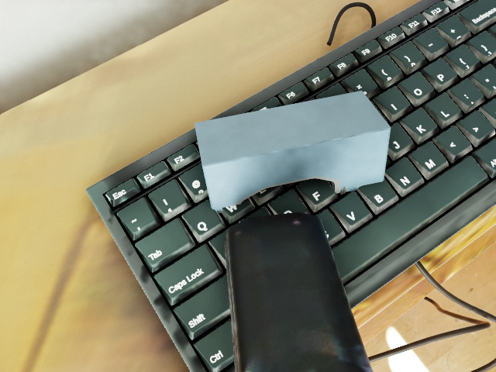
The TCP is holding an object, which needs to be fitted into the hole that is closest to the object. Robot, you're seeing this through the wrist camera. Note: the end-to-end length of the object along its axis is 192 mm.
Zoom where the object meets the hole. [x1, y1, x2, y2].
[160, 82, 450, 372]
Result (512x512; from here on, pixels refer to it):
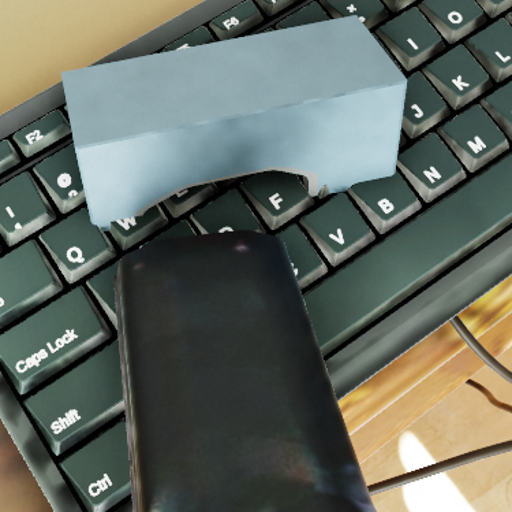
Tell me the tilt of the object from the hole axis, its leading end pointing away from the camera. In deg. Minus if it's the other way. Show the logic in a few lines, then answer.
Leading end at (196, 247)
50 mm back along its center line: (221, 382)
If it were straight, that would be at (242, 389)
The difference has a component of 12.0 px toward the camera
At about 2.3 px/mm, that's 12.0 / 2.3 = 5.2 mm
Its back end leans asin(5.2 / 50) = 6° that way, so its leading end points away from the camera
Answer: 6
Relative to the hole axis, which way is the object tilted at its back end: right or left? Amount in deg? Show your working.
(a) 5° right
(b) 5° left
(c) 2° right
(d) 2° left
Leading end at (196, 247)
50 mm back along its center line: (221, 382)
If it were straight, that would be at (242, 389)
The difference has a component of 17.5 px left
At about 4.07 px/mm, that's 17.5 / 4.07 = 4.3 mm
Its back end leans asin(4.3 / 50) = 5° that way, so its leading end points right
Answer: b
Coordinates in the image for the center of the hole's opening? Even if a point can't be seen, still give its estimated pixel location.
(221, 202)
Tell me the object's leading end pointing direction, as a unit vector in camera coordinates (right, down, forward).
[-0.08, -0.59, 0.80]
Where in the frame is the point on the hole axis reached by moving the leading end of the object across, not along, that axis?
(235, 238)
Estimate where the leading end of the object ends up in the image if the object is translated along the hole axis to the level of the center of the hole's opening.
(184, 211)
